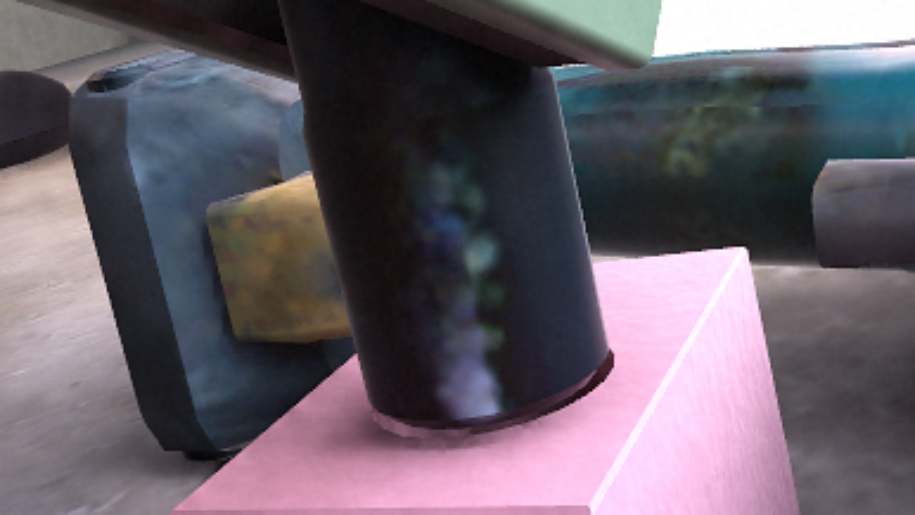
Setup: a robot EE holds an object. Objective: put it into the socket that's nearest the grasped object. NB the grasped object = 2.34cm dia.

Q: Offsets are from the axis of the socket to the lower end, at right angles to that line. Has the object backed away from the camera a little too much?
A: No
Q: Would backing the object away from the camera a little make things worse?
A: No
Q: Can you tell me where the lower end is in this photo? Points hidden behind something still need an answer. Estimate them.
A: (490, 382)
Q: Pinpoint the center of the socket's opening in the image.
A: (492, 381)
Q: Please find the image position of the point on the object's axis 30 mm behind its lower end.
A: (421, 77)
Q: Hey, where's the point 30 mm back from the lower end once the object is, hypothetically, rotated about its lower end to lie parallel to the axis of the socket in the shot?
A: (413, 79)
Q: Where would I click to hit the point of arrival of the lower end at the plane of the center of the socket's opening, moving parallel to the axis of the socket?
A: (493, 394)
